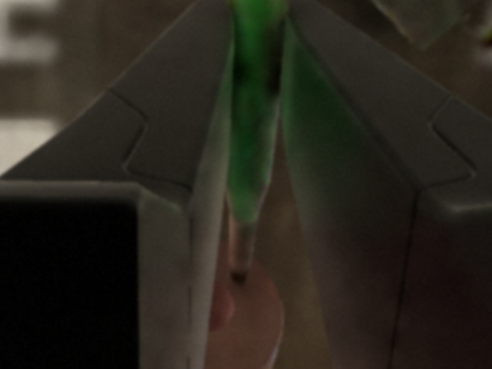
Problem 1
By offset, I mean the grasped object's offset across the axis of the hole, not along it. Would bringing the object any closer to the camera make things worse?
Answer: No

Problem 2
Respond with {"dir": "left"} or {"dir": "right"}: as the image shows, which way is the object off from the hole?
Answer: {"dir": "right"}

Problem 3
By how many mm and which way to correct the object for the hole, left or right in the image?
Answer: 4.8 mm left

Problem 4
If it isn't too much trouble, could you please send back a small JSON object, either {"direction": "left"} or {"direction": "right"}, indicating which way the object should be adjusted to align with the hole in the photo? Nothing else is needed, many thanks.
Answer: {"direction": "left"}

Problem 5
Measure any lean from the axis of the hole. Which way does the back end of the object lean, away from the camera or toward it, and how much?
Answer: Toward the camera, 2 degrees.

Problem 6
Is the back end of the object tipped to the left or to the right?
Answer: left
